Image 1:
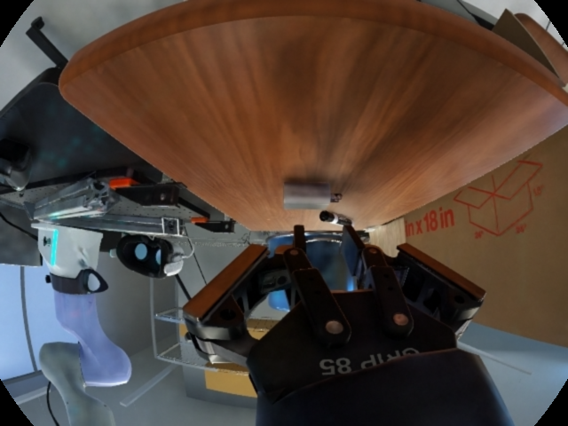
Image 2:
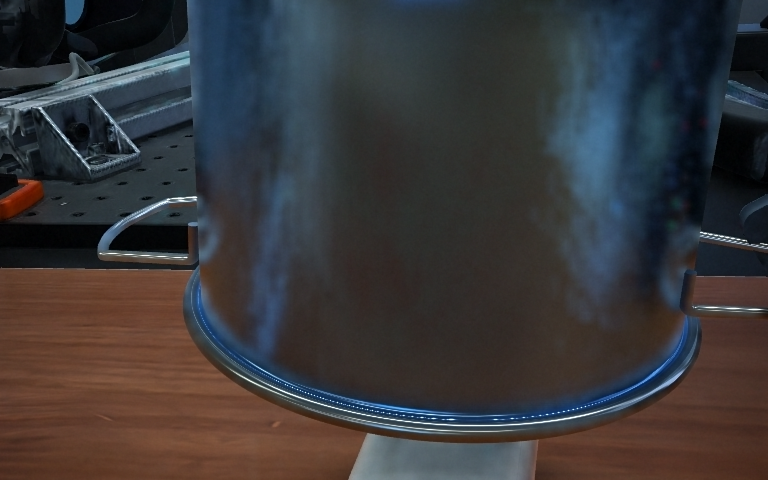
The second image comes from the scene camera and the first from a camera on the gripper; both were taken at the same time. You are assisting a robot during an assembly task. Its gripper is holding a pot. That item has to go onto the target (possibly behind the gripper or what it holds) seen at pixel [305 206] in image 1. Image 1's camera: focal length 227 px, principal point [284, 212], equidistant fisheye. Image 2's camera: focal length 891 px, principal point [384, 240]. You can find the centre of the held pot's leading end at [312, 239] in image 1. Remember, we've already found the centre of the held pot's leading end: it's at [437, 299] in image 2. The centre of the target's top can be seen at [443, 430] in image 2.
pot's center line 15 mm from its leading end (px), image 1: [312, 254]
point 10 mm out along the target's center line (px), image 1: [305, 216]
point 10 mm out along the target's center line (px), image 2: [442, 390]
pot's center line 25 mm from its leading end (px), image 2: [445, 179]
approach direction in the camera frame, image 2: [0.05, 0.93, 0.37]
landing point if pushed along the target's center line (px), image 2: [442, 449]
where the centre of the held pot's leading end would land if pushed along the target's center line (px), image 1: [312, 206]

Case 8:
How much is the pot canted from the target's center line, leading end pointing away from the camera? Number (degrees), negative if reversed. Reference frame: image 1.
5

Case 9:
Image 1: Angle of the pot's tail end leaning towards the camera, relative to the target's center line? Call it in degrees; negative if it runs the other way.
5

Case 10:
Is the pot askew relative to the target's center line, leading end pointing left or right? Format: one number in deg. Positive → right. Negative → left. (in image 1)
-1

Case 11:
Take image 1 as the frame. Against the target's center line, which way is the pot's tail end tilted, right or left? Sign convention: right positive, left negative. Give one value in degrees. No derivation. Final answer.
1

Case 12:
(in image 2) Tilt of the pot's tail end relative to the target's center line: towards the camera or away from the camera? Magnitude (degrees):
1 degree towards

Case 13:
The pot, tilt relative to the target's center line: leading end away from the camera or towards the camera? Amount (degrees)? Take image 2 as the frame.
1 degree away

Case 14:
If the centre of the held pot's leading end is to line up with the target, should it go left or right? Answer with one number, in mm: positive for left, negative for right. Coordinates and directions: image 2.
-0.3
